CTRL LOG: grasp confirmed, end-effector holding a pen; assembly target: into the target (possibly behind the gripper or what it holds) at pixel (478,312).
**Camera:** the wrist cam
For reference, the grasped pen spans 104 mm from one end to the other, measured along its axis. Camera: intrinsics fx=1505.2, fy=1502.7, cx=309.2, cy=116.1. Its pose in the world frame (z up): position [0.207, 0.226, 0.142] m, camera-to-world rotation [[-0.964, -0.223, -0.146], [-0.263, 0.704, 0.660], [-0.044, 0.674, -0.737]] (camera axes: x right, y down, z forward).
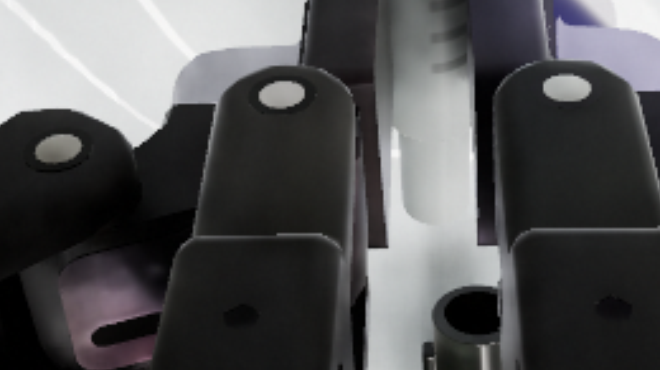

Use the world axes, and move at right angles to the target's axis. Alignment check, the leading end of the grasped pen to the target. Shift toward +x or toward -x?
-x
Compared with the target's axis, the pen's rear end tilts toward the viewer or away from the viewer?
toward
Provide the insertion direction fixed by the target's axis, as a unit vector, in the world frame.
[-0.34, 0.93, 0.16]
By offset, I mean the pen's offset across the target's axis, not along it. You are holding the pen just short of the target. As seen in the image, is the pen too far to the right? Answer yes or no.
No
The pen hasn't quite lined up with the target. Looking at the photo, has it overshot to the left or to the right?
It has overshot to the left.
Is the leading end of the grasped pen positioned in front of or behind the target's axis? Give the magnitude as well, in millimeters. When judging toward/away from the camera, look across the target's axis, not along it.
behind, 2.1 mm
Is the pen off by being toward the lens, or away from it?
Away from the lens, 2.1 mm.
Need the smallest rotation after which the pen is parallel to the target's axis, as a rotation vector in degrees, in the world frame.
[15, 6, 0]
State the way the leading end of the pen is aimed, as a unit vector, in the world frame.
[-0.34, 0.93, -0.12]
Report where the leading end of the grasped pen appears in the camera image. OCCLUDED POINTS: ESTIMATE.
(435, 198)
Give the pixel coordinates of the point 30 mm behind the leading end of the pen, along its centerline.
(430, 35)
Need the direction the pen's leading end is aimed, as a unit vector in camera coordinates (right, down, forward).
[0.08, 0.65, 0.75]
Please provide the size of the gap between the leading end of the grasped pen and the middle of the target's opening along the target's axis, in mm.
17.4 mm
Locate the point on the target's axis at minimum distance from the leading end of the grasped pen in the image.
(476, 207)
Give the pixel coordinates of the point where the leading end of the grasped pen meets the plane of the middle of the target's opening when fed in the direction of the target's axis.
(439, 303)
